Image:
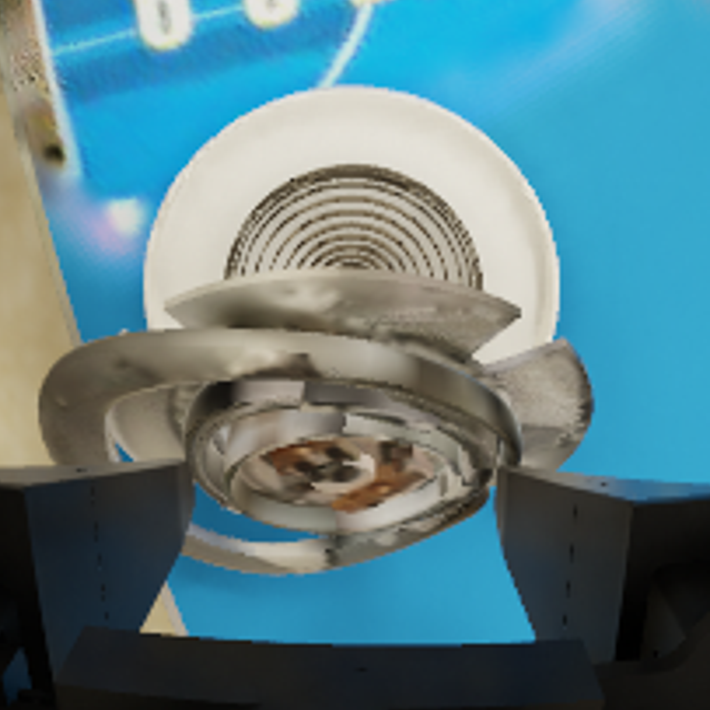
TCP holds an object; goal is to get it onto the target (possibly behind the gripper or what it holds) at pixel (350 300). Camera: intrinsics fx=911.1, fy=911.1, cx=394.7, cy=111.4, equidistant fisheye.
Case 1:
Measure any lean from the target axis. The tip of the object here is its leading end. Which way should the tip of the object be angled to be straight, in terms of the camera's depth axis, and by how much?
Away from the camera, 34°
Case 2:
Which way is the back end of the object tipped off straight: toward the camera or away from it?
The back end is tipped away from the camera.
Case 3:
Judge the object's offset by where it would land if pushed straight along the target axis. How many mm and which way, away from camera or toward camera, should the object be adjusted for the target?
10 mm toward the camera.
